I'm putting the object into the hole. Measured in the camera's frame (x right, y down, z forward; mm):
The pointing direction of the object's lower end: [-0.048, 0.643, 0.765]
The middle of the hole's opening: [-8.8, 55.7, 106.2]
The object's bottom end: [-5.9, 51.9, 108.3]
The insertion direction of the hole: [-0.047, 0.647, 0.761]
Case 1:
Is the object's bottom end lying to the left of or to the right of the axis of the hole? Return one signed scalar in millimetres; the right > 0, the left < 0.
3
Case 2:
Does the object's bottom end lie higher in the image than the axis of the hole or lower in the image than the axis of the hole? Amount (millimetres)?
higher, 4 mm
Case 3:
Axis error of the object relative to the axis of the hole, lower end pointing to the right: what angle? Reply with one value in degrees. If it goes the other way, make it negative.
0
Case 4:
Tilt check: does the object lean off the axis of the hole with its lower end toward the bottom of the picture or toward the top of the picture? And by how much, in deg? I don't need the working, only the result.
0 degrees
